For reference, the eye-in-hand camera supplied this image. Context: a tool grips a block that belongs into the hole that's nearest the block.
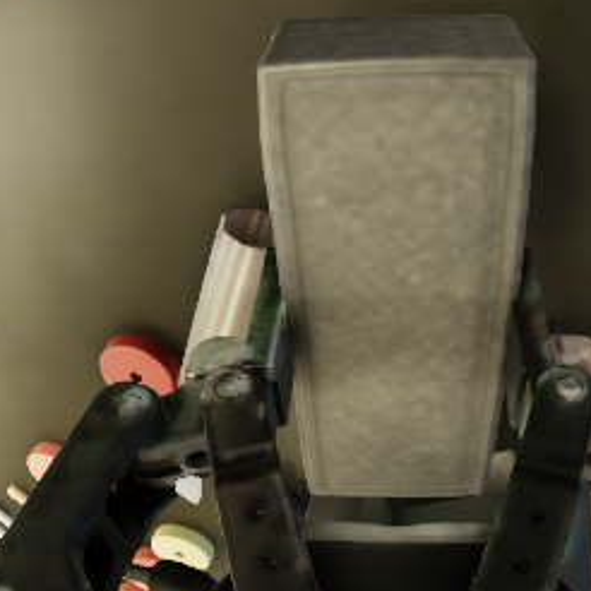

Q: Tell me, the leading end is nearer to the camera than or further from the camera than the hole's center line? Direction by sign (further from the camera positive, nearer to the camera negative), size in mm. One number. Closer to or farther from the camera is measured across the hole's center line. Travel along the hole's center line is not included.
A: 1
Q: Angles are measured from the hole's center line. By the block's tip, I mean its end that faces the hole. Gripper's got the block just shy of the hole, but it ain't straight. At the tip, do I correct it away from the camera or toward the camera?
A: Toward
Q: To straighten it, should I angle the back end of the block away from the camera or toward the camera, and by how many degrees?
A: Away from the camera, 15 degrees
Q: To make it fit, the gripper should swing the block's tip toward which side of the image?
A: Right
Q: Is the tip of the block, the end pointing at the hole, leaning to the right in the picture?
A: No
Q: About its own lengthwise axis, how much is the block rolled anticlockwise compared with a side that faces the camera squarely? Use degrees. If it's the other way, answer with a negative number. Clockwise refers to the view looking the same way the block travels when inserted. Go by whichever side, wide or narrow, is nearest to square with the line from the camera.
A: 0
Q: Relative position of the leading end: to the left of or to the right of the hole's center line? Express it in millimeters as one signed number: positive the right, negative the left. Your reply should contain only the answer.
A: -3
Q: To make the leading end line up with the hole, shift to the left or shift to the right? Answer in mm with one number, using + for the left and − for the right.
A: -3
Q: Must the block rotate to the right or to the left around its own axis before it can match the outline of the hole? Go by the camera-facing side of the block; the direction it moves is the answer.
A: left
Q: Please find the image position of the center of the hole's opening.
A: [435, 501]
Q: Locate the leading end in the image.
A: [396, 460]
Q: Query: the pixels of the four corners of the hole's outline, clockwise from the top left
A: [369, 475], [516, 447], [513, 528], [351, 550]
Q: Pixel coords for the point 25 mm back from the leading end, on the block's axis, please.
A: [397, 404]
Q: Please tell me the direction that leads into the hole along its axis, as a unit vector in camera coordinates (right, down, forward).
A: [0.45, 0.83, 0.32]
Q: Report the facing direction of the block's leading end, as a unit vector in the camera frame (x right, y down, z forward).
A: [0.05, 0.88, 0.47]
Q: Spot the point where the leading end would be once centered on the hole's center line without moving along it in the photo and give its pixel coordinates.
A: [406, 456]
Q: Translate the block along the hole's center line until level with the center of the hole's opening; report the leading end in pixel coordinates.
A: [426, 504]
